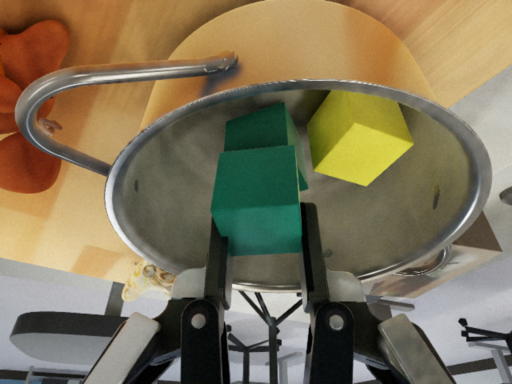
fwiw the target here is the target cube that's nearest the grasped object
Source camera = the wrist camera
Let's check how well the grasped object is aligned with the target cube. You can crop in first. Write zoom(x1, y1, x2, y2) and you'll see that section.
zoom(200, 90, 370, 260)
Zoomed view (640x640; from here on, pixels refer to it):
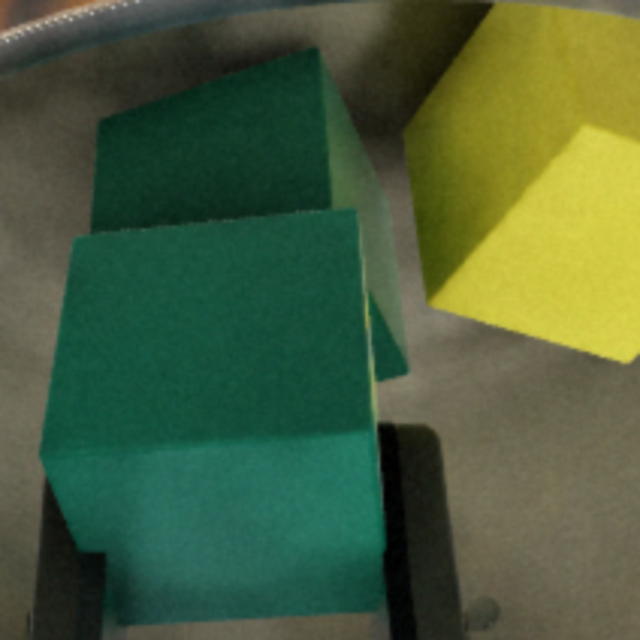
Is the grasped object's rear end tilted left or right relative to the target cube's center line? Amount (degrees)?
left, 2 degrees
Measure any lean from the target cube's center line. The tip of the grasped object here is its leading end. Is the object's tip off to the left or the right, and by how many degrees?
The right, 2°
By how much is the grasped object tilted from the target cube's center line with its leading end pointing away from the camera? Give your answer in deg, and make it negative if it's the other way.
5
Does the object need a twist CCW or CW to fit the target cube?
It needs a 14° twist CCW.
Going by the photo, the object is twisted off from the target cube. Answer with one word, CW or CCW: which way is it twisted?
CW
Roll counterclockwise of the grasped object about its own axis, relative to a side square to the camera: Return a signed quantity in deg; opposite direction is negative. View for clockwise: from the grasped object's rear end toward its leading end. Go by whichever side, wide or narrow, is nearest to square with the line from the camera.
10
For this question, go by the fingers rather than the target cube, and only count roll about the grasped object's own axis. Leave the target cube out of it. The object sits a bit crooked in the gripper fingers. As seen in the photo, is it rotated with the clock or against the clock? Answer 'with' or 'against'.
against
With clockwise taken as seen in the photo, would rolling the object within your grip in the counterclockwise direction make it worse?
Yes
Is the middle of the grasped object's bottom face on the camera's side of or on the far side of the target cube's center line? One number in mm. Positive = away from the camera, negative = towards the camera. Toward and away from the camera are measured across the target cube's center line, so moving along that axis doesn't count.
-7
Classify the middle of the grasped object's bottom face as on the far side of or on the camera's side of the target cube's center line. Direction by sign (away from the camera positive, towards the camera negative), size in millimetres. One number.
-7
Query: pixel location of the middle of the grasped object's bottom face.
[233, 319]
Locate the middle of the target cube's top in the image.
[253, 337]
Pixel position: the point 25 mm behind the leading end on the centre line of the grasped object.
[228, 503]
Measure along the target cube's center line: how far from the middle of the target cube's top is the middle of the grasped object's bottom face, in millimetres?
3 mm
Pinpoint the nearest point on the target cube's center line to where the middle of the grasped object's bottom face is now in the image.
[254, 359]
